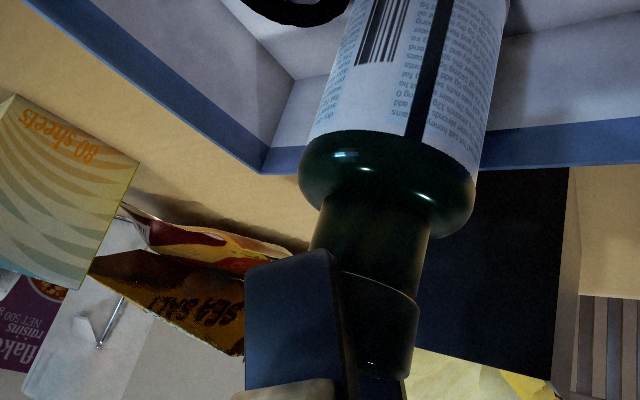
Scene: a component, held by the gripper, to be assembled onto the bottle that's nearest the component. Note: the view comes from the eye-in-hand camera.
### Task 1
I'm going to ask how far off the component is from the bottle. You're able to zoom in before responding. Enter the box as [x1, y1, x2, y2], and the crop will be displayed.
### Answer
[230, 160, 470, 400]
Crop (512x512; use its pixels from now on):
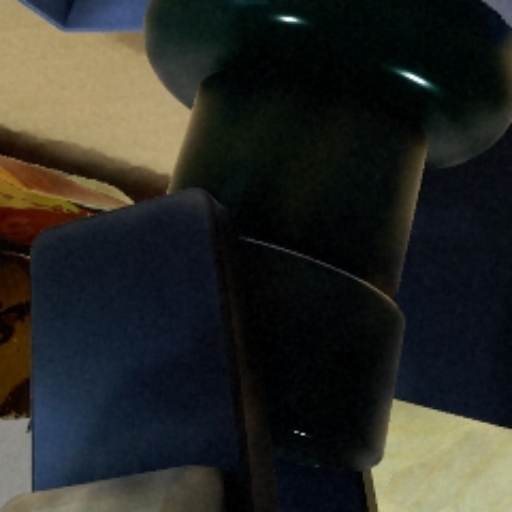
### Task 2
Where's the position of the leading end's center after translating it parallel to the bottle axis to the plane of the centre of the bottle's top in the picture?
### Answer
(252, 255)
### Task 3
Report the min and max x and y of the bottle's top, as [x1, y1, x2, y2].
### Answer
[156, 218, 397, 300]
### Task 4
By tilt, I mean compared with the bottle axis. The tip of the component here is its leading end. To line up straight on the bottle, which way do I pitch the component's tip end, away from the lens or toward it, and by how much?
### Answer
Toward the lens, 3.6°
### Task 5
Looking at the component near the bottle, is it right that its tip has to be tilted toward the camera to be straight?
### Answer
Yes
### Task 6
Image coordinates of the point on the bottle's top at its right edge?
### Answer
(396, 296)
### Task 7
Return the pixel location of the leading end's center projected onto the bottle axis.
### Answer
(267, 287)
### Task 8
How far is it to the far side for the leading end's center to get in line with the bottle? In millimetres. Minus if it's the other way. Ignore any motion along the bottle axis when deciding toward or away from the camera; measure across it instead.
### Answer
+0.3
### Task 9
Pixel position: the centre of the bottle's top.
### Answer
(274, 261)
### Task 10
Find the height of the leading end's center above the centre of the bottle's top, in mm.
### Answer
3.3
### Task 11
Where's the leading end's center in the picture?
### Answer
(246, 280)
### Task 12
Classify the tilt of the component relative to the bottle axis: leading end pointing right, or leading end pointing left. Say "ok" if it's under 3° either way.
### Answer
ok
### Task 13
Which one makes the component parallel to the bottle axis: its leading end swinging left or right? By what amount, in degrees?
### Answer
0.7° right
